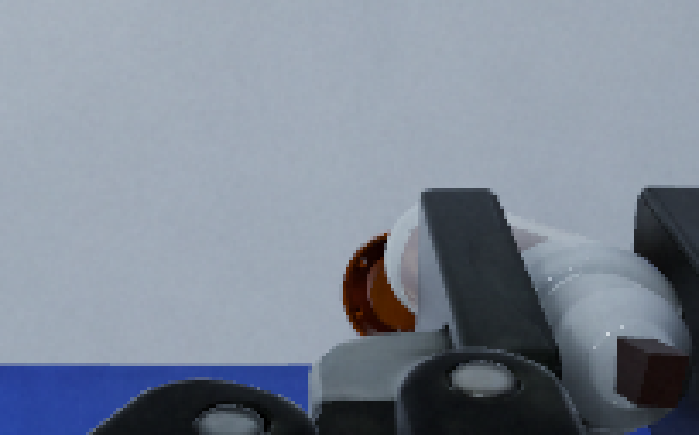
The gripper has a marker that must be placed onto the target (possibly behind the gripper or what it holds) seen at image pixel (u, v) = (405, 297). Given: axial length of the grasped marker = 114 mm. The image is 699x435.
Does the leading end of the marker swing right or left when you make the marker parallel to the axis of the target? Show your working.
Leading end at (447, 259)
50 mm back along its center line: (512, 296)
If it were straight, that would be at (473, 303)
The difference has a component of 38.5 px right
At about 9.09 px/mm, that's 38.5 / 9.09 = 4.2 mm
Its rear end leans asin(4.2 / 50) = 5° that way, so its leading end points left
Answer: right
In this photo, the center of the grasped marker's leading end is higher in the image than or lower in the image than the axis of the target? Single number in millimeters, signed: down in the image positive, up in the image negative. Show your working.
Leading end at (447, 259), target at (405, 297)
Gap along the axis ≈ 4.7 mm
Pushed straight on, it lands at (445, 255)
Its miss has a component of 41.7 px up in the image
Scale that way ≈ 7.02 px/mm
Offset = 41.7 / 7.02 = 5.9 mm
Answer: -5.9
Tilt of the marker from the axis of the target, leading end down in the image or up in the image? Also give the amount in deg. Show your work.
Leading end at (447, 259)
50 mm back along its center line: (512, 296)
If it were straight, that would be at (473, 303)
The difference has a component of 7.7 px up in the image
At about 9.01 px/mm, that's 7.7 / 9.01 = 0.9 mm
Its rear end leans asin(0.9 / 50) = 1° that way, so its leading end points down in the image
Answer: 1° down
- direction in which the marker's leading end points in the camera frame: [-0.01, 0.02, 1.00]
